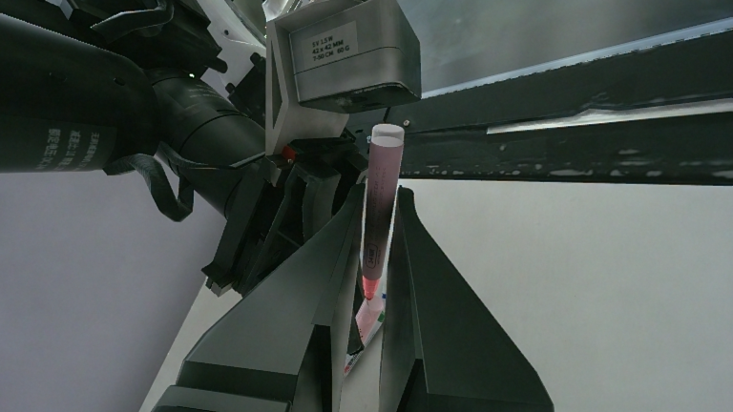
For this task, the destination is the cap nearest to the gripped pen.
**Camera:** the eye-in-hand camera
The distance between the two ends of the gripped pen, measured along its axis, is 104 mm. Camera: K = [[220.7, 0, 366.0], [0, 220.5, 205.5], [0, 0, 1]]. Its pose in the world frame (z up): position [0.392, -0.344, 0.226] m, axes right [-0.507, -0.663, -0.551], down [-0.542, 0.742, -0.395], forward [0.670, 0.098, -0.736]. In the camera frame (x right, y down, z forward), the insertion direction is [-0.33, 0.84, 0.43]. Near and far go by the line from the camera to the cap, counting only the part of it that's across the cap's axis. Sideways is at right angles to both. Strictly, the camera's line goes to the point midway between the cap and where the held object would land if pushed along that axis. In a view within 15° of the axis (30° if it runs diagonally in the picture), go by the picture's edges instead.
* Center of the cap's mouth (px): [374, 302]
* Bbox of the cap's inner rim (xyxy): [366, 295, 382, 310]
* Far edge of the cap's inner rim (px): [377, 296]
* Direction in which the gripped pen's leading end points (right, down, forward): [-0.06, 0.81, 0.58]
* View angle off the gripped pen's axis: 32 degrees
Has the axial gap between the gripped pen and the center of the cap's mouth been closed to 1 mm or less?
Yes
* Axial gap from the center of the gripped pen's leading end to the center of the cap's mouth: 0.0008 m
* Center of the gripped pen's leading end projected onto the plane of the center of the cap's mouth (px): [368, 300]
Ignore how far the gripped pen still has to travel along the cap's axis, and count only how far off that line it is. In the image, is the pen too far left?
Yes
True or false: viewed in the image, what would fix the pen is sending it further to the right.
True
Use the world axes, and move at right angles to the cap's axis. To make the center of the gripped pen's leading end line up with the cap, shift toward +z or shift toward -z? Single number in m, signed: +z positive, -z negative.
-0.0030
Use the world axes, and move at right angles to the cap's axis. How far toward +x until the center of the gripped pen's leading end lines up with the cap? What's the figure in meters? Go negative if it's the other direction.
-0.0025
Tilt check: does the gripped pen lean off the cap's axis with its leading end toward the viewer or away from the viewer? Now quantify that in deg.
Away, 14 degrees
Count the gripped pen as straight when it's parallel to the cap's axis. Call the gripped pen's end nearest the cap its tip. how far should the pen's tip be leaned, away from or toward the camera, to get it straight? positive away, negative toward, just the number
-14°
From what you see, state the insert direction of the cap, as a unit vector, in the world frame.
[0.00, 0.89, -0.46]
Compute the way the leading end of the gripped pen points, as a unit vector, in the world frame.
[-0.02, 0.70, -0.71]
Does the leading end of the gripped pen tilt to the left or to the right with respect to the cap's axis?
Right
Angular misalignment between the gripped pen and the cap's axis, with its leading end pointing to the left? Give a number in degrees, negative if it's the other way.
-11
